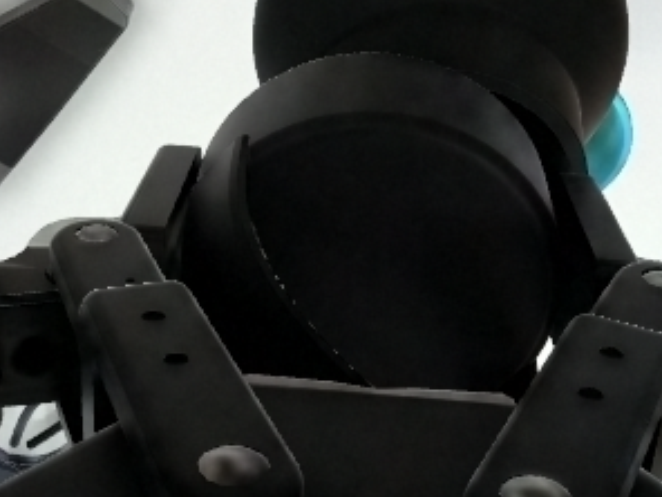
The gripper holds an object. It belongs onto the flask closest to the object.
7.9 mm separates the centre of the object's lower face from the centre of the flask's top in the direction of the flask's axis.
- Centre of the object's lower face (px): (369, 214)
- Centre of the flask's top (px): (436, 188)
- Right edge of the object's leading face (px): (546, 217)
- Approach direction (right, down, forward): [0.09, -0.71, 0.69]
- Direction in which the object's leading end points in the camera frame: [0.06, -0.53, 0.84]
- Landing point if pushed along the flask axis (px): (371, 182)
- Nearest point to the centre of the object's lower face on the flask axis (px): (436, 220)

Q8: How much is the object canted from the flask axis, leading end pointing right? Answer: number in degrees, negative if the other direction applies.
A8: -2.0

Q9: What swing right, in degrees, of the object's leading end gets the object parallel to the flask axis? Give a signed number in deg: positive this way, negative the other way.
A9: 2.0

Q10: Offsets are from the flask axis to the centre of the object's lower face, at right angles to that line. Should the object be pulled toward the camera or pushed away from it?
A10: pushed

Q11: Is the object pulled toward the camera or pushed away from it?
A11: pulled

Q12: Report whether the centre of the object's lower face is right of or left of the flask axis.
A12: Left

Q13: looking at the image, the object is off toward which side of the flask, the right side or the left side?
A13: the left side

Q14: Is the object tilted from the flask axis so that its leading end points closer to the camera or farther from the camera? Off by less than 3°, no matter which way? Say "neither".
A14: Farther

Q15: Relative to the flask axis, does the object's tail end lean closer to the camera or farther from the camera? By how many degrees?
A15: 13.4° closer
